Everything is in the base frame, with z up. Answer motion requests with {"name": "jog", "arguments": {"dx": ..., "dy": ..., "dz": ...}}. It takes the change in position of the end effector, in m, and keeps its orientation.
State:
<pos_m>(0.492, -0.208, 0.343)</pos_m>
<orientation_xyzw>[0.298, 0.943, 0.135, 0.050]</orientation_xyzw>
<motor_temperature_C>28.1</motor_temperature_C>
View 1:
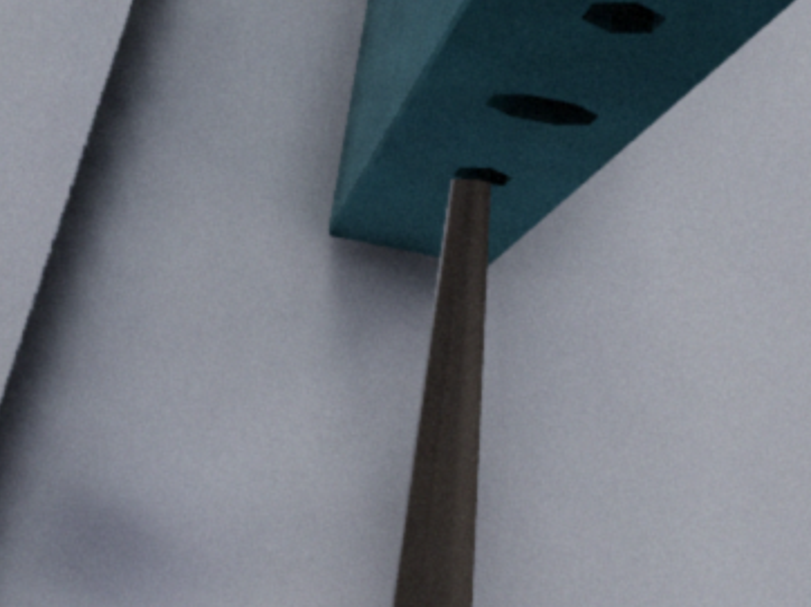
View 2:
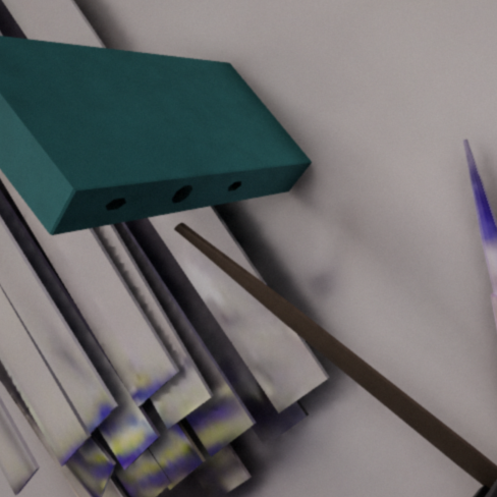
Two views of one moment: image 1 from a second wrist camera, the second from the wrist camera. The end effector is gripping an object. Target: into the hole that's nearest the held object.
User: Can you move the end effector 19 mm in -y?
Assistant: {"name": "jog", "arguments": {"dx": 0.000, "dy": -0.019, "dz": 0.000}}
